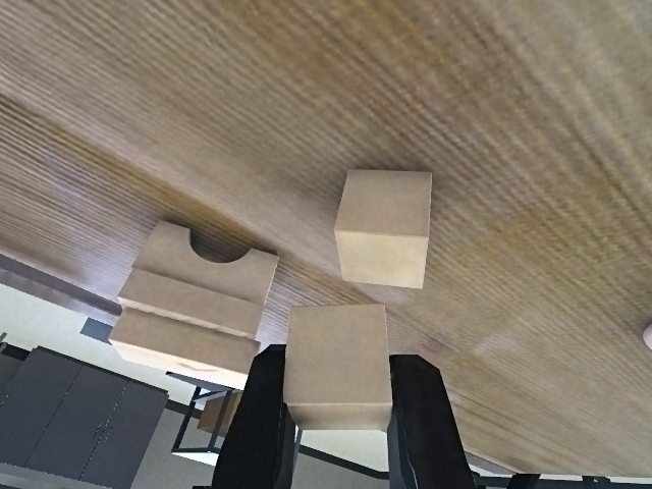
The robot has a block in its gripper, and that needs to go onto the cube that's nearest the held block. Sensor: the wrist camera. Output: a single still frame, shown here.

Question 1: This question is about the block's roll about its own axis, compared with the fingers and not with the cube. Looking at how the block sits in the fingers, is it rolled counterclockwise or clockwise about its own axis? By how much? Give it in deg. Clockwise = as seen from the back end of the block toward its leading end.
Counterclockwise, 5 degrees
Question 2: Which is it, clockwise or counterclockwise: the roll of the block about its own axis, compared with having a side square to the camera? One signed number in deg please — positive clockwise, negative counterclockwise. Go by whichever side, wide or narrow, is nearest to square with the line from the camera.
-5
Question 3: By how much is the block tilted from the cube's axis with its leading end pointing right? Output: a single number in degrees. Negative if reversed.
-10
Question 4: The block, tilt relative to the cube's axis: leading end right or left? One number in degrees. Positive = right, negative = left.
-10
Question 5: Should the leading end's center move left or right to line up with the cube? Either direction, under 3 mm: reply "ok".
Right
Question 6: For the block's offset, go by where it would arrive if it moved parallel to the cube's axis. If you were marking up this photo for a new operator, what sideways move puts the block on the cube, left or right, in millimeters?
Right, 10.0 mm
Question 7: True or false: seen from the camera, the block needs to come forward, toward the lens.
True
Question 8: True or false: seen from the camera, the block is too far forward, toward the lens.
False
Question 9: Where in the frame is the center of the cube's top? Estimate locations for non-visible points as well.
x=380, y=262
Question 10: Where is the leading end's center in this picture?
x=340, y=323
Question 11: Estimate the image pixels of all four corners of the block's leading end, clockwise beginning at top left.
x=289, y=304, x=384, y=301, x=384, y=340, x=304, y=342
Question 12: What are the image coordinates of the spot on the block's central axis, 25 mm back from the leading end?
x=340, y=402
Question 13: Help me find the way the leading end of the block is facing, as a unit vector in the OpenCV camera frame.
[0.03, -0.80, 0.60]
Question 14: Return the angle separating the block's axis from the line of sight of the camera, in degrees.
64 degrees
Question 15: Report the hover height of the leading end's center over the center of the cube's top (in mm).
20.6 mm
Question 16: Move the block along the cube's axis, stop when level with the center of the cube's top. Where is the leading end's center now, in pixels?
x=349, y=272
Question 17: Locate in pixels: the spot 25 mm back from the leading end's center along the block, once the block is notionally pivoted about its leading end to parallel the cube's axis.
x=325, y=400
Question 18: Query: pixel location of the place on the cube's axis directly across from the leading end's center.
x=373, y=316
